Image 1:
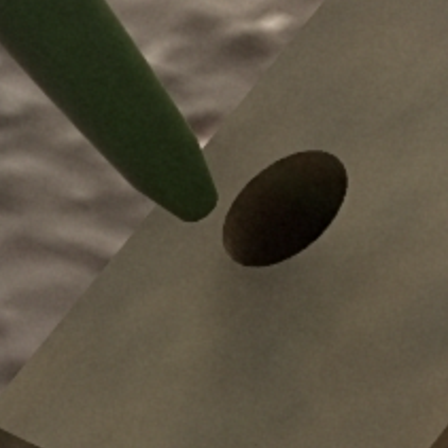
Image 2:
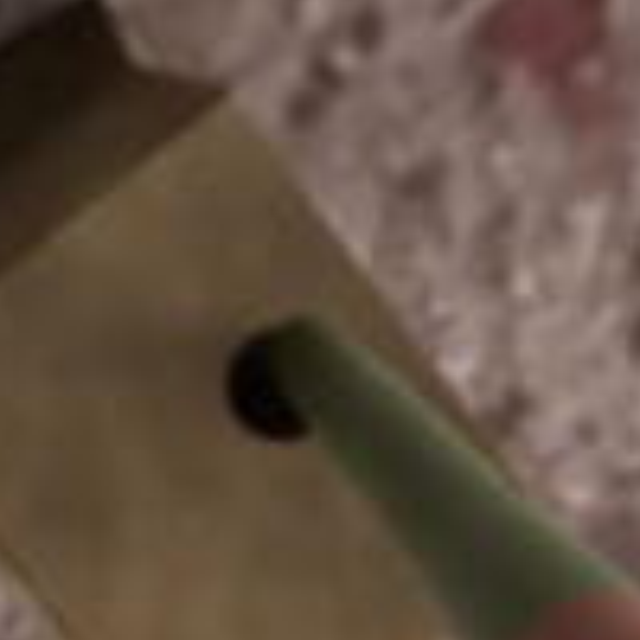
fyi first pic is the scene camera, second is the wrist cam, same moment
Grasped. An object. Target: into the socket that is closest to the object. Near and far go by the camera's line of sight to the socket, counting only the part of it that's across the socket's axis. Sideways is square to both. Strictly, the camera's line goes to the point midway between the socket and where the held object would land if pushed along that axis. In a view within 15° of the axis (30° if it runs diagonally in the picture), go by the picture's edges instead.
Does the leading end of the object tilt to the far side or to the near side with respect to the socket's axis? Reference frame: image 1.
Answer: far side
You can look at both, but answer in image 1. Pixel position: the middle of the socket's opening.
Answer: x=284, y=208
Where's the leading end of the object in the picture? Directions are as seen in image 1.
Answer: x=197, y=203
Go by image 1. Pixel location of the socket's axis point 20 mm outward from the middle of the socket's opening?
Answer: x=120, y=22
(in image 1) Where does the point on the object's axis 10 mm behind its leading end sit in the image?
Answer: x=127, y=114
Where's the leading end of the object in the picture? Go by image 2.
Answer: x=294, y=335
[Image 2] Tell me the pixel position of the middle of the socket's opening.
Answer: x=283, y=384
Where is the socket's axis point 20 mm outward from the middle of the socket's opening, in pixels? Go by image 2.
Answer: x=341, y=413
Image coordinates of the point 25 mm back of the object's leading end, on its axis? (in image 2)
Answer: x=346, y=396
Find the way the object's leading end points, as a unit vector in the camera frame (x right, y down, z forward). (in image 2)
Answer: [-0.15, -0.24, 0.96]
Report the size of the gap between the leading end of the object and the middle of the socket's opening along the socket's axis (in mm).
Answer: 4
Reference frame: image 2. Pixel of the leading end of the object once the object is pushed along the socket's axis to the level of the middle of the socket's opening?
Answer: x=284, y=331
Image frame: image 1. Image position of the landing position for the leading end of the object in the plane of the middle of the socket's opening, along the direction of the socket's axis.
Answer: x=227, y=237
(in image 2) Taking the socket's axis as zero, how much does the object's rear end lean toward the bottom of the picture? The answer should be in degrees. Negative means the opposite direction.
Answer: 5
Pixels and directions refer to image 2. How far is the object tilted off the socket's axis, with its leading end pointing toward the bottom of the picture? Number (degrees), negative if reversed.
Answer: -5
